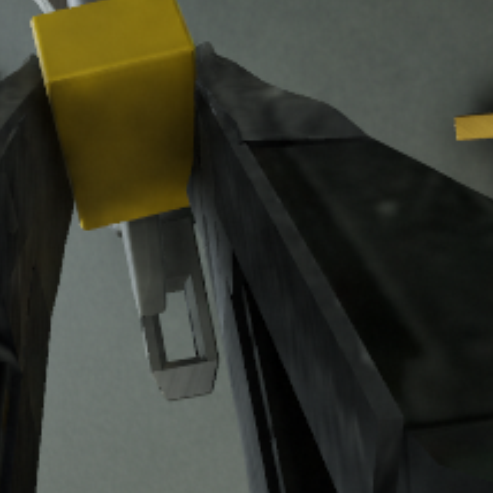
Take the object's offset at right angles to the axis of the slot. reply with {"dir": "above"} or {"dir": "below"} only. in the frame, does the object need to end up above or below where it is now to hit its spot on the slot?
{"dir": "below"}
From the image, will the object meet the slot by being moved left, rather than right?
No
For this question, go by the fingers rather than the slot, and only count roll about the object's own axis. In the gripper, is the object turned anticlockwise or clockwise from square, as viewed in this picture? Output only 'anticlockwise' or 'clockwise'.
anticlockwise
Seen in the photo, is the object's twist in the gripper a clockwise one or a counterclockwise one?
It's a counterclockwise twist.
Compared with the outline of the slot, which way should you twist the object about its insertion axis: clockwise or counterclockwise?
Twist it clockwise.
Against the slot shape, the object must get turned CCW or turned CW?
CW
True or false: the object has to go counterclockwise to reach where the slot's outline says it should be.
False.
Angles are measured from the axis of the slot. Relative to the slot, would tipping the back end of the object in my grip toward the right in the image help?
Yes
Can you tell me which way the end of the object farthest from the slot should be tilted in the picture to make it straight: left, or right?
Right
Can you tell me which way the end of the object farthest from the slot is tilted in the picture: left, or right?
Left
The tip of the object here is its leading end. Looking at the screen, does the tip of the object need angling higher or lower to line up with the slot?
Higher
